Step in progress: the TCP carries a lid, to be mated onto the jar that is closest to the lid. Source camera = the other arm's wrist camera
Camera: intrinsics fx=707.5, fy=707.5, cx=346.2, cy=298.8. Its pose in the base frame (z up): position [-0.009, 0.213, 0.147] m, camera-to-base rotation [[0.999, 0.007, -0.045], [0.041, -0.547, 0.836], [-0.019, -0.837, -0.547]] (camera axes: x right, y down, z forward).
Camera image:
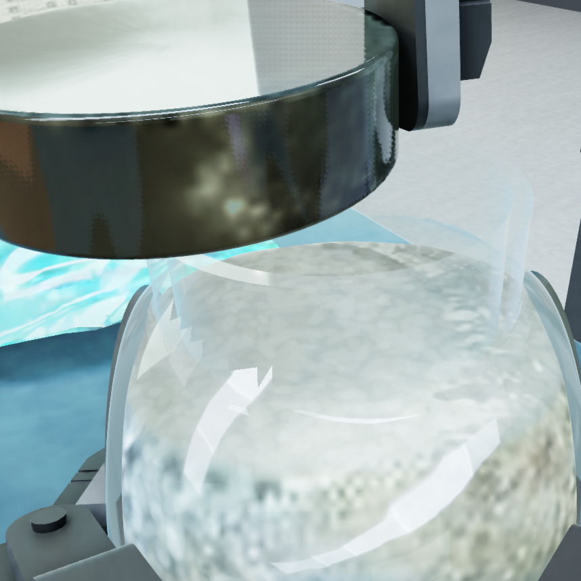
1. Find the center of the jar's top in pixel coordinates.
[335, 185]

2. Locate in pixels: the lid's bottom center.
[187, 154]

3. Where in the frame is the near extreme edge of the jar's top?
[366, 289]

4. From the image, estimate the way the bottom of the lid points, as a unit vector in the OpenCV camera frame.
[0.03, 0.83, 0.56]

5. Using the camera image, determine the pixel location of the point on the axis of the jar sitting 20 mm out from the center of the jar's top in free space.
[331, 53]

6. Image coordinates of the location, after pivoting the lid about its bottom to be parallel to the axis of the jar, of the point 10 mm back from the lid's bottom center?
[177, 89]

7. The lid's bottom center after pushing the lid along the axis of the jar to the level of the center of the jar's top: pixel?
[191, 182]

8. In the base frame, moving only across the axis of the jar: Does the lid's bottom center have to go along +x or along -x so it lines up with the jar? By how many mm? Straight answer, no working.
+x, 23 mm

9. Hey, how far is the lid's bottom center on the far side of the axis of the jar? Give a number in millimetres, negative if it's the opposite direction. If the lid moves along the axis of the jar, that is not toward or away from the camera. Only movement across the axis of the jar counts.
5

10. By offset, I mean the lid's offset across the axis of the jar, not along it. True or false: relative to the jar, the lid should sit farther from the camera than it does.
False

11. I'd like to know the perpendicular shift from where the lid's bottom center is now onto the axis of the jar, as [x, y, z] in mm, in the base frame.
[22.8, -1.1, 0.0]

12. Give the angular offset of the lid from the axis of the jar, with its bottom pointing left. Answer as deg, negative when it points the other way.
-0.6

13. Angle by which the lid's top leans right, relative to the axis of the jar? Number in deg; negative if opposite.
-0.6

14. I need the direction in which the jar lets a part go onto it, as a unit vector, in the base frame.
[0.00, 0.00, -1.00]

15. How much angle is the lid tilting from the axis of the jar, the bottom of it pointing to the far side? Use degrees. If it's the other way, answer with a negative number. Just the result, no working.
0.6

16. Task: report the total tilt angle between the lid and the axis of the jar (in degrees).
0.9°
